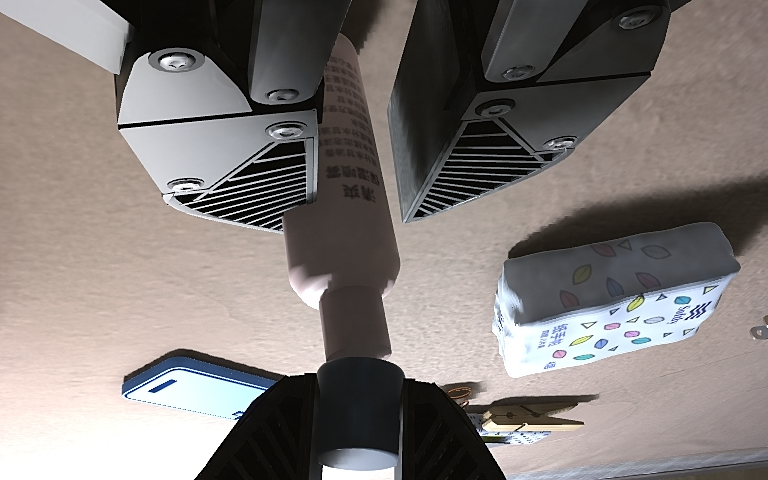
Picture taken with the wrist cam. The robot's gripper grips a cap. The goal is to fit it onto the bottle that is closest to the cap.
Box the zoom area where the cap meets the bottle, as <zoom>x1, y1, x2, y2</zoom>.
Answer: <zoom>230, 280, 430, 480</zoom>
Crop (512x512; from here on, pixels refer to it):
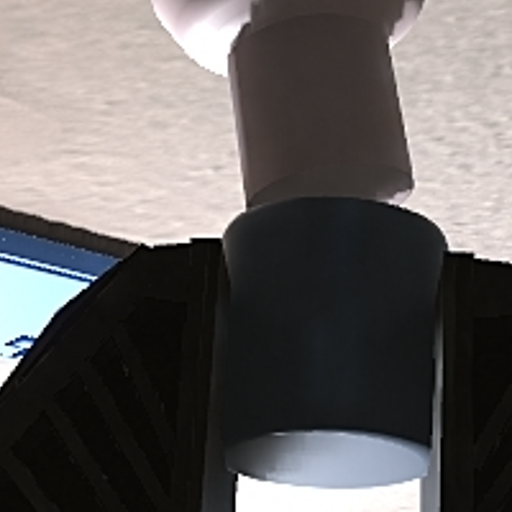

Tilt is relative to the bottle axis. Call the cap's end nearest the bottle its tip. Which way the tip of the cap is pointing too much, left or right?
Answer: It points too much to the right.

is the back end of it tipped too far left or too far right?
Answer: left

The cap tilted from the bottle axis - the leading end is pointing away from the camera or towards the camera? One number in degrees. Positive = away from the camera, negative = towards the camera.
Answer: 0.8

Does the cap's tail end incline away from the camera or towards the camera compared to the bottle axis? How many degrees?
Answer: Towards, 0.8°
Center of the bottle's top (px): (330,198)
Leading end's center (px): (336,234)
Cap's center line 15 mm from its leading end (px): (325,461)
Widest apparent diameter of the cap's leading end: 227 px
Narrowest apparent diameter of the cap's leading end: 85 px
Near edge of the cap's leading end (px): (328,189)
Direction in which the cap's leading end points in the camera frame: [0.03, -0.85, 0.53]
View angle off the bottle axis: 67.7°
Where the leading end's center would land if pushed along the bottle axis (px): (329,195)
